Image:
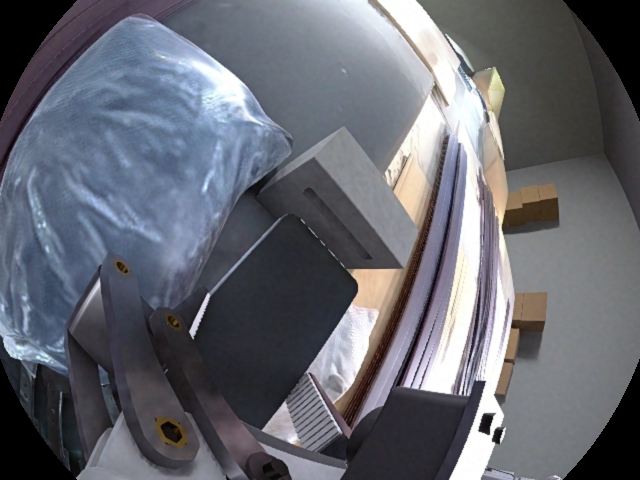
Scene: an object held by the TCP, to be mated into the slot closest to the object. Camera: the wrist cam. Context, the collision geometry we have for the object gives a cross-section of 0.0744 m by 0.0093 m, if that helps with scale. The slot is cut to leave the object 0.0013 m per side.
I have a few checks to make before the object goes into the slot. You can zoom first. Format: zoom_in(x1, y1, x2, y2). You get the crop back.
zoom_in(150, 0, 540, 390)
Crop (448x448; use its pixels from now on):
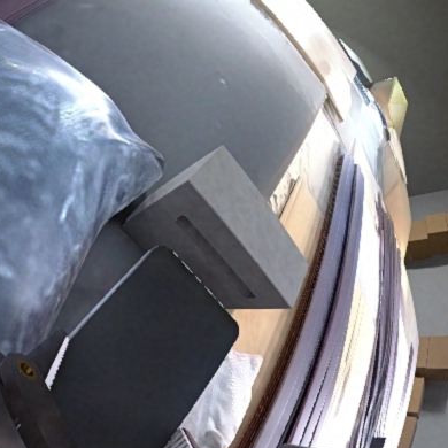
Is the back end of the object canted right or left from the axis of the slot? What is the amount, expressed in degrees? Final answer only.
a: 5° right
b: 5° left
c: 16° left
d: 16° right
b
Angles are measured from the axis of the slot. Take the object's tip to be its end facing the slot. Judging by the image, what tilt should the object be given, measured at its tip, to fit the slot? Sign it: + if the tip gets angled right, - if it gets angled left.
-5°
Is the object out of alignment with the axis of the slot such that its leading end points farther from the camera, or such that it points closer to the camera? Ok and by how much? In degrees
Farther, 4°
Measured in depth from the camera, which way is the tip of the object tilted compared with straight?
Away from the camera
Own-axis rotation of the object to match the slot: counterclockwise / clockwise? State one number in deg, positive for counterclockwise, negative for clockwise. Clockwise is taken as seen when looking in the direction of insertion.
-7
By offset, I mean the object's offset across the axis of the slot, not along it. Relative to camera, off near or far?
Near
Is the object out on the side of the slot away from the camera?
No
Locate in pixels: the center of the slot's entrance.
x=217, y=261
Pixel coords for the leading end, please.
x=202, y=288
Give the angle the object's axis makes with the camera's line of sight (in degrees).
61°
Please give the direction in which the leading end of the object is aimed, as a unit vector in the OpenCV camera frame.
[0.54, -0.67, 0.51]
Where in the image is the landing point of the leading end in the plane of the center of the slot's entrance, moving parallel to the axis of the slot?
x=220, y=258
